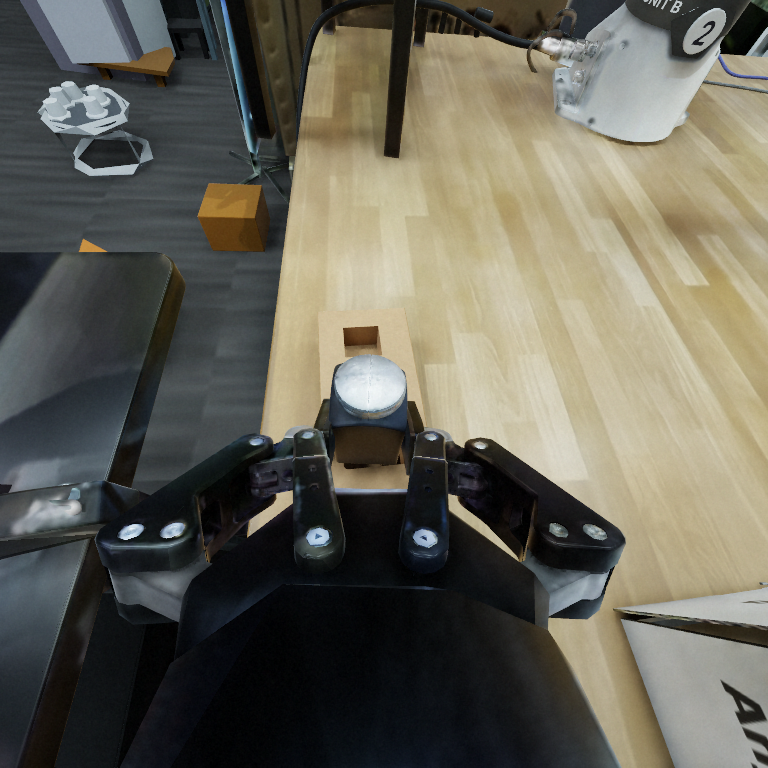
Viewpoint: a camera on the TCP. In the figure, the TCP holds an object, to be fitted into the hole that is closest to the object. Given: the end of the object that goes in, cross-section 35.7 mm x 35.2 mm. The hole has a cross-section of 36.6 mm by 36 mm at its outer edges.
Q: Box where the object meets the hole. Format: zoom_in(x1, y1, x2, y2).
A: zoom_in(280, 350, 420, 490)
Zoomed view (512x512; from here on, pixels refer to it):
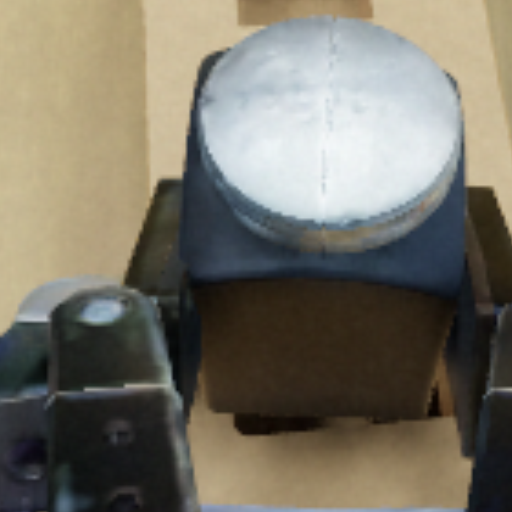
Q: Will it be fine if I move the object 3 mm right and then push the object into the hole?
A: Not yet. Turn the object 8° counterclockwise, as seen from its tail end. Then make that move, and push it straight in.
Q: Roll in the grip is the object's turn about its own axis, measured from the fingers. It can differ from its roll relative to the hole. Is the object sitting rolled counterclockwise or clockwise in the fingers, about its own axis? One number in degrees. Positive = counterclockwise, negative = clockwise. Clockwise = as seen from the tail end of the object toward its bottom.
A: -1
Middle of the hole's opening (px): (338, 319)
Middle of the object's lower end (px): (320, 313)
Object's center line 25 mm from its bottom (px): (325, 252)
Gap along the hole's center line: 1 mm
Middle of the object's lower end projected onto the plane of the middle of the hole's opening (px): (320, 316)
